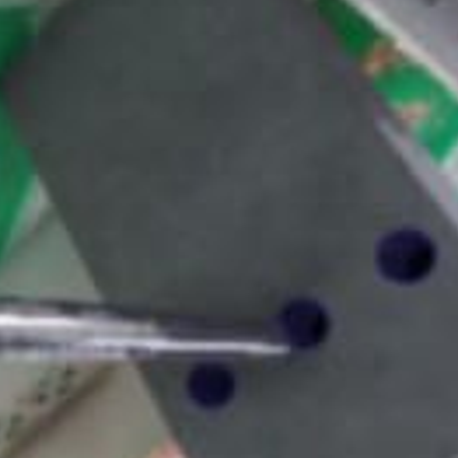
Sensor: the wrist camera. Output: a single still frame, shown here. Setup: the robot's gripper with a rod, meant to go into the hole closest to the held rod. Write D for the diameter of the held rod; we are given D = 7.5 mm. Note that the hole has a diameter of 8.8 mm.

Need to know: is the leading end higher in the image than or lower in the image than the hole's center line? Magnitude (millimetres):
Lower, 3.9 mm
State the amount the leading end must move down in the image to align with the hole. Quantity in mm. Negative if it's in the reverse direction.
-3.9
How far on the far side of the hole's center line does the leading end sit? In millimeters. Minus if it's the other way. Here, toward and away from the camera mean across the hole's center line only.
+2.8
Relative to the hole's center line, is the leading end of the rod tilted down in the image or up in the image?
Up
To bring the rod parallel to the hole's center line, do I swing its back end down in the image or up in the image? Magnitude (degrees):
Up, 5 degrees
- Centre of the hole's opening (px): (301, 323)
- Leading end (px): (268, 339)
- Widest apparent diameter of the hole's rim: 52 px
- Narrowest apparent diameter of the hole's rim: 50 px
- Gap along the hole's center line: 4.8 mm
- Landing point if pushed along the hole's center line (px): (281, 342)
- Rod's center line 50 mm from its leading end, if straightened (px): (103, 302)
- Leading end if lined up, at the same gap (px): (289, 320)
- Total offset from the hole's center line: 4.8 mm
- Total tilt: 5 degrees
